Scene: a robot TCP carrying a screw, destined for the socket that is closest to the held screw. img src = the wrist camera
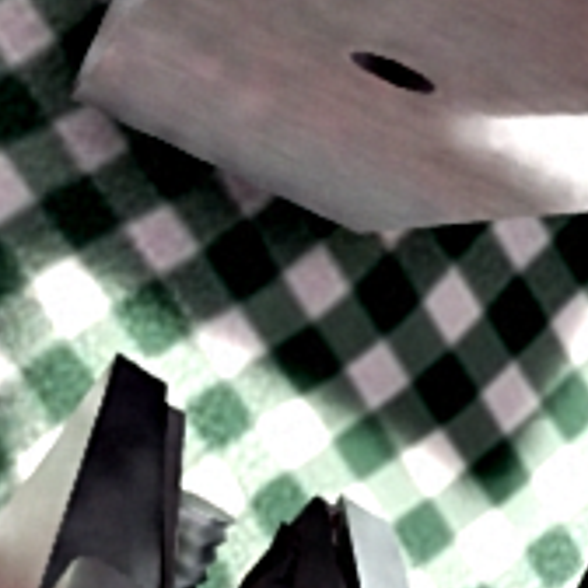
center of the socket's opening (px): (392, 72)
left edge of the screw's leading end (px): (161, 483)
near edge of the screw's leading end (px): (195, 510)
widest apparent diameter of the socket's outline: 95 px
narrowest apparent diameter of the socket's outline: 22 px
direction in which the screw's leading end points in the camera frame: [0.45, -0.89, -0.06]
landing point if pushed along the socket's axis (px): (386, 78)

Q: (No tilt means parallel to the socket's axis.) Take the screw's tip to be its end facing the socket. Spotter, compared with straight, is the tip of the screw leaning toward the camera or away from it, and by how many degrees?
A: Toward the camera, 7°

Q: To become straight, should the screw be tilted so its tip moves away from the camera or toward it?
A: It should be tilted so its tip moves away from the camera.

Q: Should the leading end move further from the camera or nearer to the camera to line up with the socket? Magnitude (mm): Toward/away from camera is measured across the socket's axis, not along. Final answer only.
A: 2.4 mm nearer

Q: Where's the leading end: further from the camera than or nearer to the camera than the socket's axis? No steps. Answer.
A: further

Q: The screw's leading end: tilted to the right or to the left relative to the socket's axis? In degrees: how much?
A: 3 deg right
